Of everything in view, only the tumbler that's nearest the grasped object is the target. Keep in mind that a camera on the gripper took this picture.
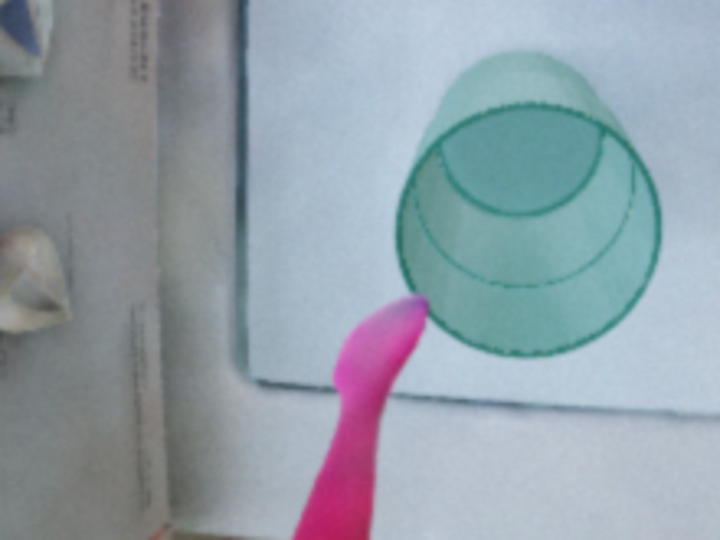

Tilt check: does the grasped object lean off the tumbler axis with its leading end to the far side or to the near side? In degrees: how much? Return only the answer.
0 degrees
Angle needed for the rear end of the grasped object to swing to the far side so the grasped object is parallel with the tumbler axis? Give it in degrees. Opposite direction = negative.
0
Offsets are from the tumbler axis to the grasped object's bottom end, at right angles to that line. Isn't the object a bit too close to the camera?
No
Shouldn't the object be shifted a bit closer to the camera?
Yes
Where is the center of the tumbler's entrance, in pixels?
(528, 235)
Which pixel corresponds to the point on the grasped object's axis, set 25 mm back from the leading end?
(381, 339)
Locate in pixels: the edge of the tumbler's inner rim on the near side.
(547, 109)
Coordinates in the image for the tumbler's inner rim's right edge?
(654, 250)
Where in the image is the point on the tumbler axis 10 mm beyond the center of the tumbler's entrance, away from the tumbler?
(529, 245)
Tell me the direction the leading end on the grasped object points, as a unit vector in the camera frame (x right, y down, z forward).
[0.00, -0.21, 0.98]
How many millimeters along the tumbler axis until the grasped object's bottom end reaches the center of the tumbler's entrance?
Unclear from this far: probably 0 to 24 mm. A closer look would settle it.
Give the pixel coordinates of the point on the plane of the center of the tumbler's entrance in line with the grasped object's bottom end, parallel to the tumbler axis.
(394, 293)
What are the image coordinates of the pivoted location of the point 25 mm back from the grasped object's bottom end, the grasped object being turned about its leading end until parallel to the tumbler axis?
(380, 340)
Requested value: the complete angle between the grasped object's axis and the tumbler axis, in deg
1
